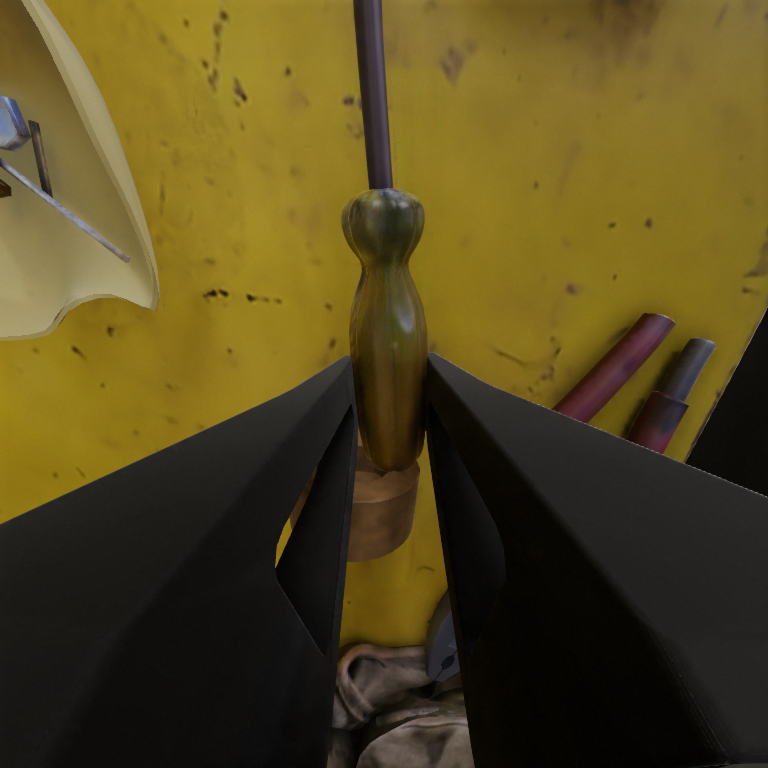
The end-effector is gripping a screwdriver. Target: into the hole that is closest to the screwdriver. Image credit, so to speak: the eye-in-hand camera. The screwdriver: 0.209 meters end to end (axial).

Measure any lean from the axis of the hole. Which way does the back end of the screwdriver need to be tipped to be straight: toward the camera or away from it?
The back end needs to be tipped away from the camera.

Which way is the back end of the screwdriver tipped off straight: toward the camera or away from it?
The back end is tipped toward the camera.

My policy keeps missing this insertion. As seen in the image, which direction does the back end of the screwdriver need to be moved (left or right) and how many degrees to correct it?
Right, 9 degrees

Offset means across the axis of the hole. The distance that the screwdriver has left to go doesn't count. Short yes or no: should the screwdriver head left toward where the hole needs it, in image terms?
Yes

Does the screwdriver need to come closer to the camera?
No.

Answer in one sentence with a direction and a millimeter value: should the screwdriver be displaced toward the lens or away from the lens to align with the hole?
It should be displaced 1.9 mm away from the lens.

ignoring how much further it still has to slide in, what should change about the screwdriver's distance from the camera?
make it farther
